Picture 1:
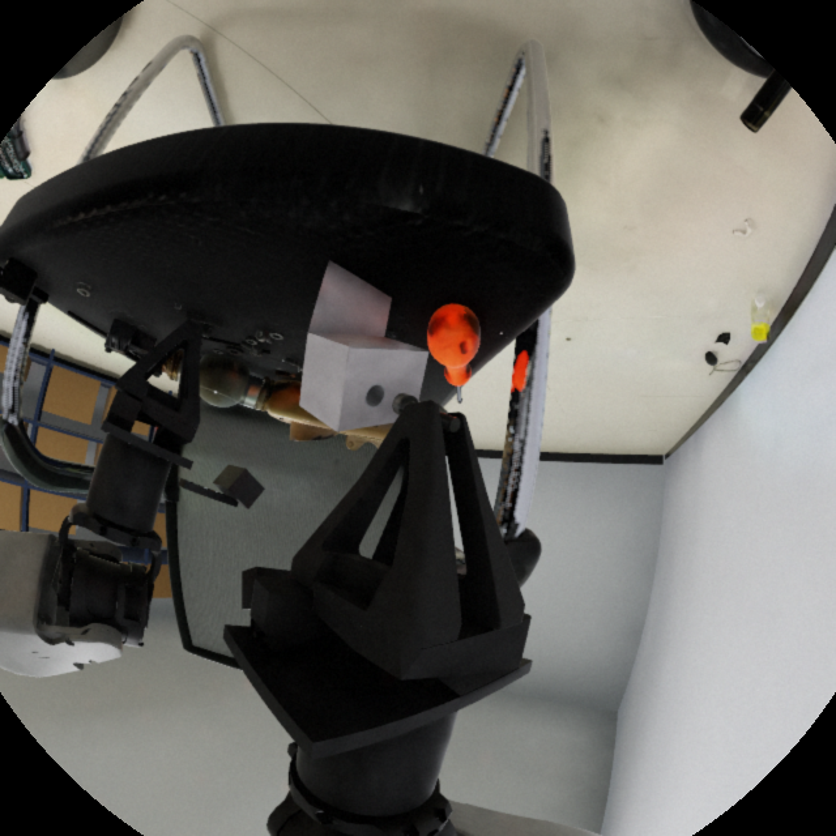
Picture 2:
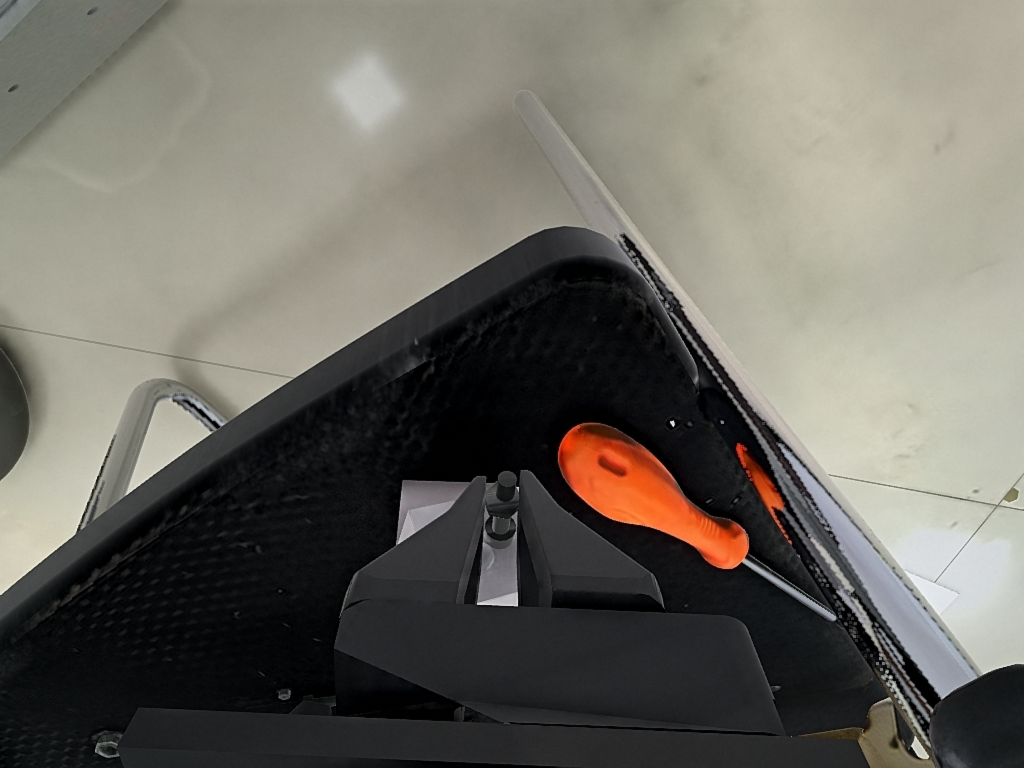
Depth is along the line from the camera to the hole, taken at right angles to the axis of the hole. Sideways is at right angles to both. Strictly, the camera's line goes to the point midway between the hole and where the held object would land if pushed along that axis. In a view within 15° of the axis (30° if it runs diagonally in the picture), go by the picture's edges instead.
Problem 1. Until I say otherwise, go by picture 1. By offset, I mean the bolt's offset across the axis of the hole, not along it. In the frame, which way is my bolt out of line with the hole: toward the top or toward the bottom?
top
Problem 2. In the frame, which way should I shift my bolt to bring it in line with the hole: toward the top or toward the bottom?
bottom
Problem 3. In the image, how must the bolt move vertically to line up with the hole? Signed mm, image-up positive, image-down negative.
-2 mm
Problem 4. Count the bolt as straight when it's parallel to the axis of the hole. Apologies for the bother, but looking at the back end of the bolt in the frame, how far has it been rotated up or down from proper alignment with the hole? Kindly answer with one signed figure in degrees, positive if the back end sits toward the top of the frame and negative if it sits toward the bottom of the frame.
+3°
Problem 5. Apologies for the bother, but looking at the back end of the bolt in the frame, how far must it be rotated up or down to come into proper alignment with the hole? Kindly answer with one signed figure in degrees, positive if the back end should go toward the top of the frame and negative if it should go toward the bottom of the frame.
-3°
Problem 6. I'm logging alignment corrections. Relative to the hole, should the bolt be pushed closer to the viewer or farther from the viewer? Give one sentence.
It should be pushed closer to the viewer.
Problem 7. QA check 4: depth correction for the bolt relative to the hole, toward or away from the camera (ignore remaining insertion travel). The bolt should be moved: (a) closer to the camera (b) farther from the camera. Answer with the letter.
a
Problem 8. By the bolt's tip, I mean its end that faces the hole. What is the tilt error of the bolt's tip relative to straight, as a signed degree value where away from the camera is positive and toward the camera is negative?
+11°
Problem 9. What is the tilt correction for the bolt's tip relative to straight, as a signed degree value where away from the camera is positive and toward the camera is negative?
-11°
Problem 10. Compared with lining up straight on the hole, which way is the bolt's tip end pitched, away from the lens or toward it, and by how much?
Away from the lens, 11°
